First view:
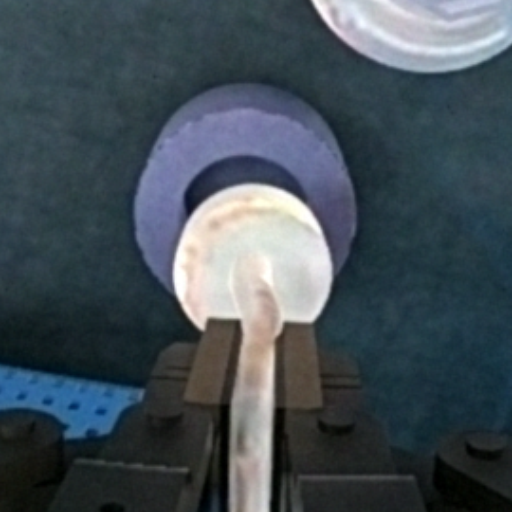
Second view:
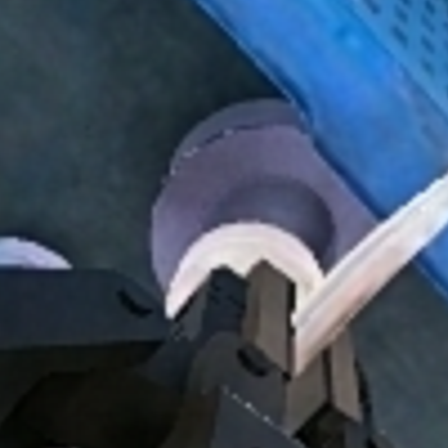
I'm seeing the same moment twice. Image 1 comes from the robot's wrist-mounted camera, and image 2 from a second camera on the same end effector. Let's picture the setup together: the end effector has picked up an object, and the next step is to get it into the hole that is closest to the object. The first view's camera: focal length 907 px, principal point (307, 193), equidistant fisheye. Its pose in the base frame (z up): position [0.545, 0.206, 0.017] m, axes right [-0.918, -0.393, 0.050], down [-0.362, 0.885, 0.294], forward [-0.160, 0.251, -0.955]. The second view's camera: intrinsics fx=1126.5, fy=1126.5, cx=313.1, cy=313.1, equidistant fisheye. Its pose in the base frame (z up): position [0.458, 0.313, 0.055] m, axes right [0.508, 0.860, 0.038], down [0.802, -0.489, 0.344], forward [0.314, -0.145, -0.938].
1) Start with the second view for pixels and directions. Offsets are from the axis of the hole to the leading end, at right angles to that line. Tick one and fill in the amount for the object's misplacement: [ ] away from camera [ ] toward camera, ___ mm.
Away from camera, 1.1 mm

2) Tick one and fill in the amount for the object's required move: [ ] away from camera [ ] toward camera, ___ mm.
Toward camera, 1.1 mm

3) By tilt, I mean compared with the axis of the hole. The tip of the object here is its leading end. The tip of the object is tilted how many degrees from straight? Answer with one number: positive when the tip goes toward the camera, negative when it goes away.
+4.3°

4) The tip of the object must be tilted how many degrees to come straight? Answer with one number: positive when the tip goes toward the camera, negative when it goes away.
-4.3°

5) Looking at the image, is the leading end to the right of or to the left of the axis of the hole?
left
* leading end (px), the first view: (252, 254)
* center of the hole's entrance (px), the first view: (244, 219)
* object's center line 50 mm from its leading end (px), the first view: (253, 337)
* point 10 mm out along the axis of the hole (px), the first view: (243, 232)
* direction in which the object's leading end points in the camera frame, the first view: [-0.06, -0.20, 0.98]
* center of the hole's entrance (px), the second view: (267, 242)
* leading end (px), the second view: (250, 290)
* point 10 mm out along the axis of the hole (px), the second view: (267, 254)
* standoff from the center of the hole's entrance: 31.7 mm
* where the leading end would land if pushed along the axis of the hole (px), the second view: (252, 246)
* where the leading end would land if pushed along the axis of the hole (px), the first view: (253, 207)

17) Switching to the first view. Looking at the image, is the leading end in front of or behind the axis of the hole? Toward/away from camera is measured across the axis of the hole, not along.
in front

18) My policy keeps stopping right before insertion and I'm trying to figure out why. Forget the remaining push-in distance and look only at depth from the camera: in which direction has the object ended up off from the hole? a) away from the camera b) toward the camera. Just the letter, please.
b
